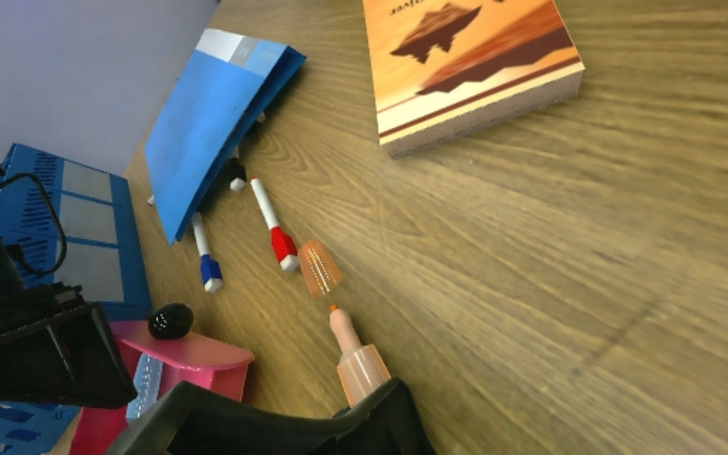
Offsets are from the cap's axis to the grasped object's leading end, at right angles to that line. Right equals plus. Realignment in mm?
1.6 mm
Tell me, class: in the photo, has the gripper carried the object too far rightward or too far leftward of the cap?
It has carried it too far leftward.
